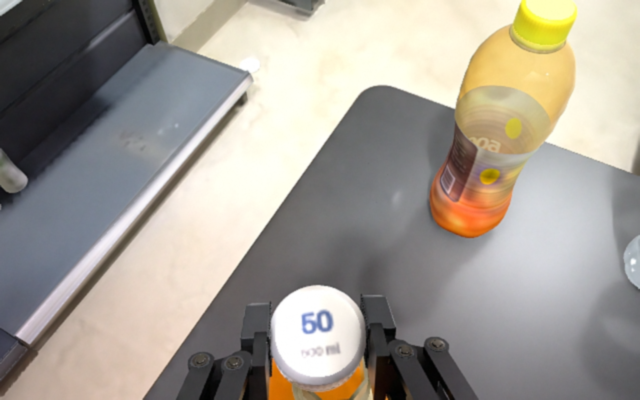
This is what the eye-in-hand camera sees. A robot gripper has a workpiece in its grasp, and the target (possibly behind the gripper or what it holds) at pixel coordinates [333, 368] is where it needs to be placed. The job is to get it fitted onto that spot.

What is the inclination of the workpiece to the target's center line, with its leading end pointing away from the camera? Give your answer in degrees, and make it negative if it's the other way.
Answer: 7

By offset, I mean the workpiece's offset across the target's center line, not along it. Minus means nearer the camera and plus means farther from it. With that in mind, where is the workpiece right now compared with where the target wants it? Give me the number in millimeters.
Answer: +6 mm

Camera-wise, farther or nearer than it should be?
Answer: Farther

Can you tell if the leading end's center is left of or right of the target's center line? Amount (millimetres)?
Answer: 6 mm left

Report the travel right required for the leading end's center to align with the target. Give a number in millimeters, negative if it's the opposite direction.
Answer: 6

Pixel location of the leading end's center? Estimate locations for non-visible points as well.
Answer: (317, 343)

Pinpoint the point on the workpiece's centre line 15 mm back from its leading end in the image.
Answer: (317, 335)

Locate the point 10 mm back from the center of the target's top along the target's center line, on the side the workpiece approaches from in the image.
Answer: (333, 361)

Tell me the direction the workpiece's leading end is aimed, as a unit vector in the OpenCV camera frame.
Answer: [-0.01, 0.44, 0.90]

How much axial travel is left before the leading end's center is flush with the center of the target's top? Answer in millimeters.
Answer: Hard to tell when looking along the axis: probably 0 to 15 mm. A look from the side would help.

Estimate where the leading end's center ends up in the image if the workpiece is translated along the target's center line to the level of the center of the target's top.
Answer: (318, 353)

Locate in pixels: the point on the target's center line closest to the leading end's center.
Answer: (333, 359)

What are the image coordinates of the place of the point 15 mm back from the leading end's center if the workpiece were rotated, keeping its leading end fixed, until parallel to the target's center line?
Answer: (316, 329)
